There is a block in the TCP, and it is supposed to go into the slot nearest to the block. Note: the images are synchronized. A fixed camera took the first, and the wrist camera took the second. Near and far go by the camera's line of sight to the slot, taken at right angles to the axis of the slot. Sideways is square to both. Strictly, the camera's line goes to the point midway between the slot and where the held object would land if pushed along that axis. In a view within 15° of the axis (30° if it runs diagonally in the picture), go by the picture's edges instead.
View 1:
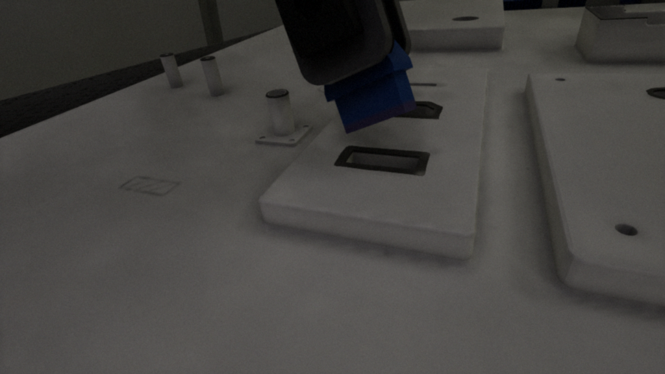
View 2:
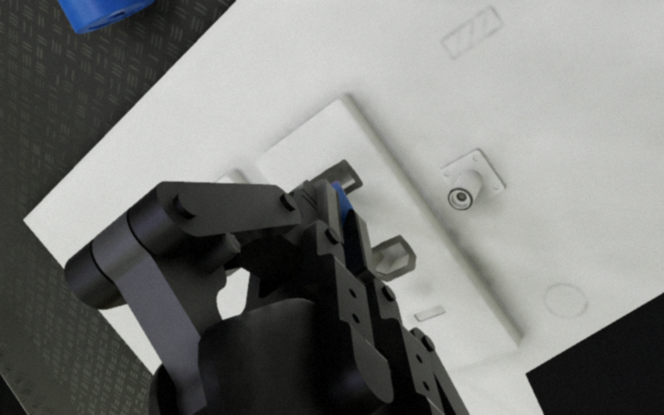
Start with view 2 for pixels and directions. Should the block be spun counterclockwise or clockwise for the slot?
Counterclockwise

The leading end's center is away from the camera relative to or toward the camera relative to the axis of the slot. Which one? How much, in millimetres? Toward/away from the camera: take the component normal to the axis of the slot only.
Toward, 0.1 mm

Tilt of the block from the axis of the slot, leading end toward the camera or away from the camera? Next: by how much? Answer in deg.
Away, 20°

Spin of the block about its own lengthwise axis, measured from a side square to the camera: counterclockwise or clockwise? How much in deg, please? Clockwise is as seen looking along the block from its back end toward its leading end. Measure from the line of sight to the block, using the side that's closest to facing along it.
Counterclockwise, 24°
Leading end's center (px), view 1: (380, 121)
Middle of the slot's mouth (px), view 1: (381, 159)
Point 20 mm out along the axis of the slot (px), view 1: (380, 86)
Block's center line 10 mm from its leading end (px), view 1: (367, 84)
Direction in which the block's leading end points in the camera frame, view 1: [0.34, 0.93, 0.13]
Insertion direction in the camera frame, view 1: [0.10, 0.83, 0.55]
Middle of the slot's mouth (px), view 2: (332, 185)
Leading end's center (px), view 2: (319, 197)
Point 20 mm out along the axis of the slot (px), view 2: (308, 209)
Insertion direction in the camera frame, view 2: [0.42, -0.46, 0.78]
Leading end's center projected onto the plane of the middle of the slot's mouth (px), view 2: (332, 185)
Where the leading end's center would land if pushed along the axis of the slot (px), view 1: (381, 159)
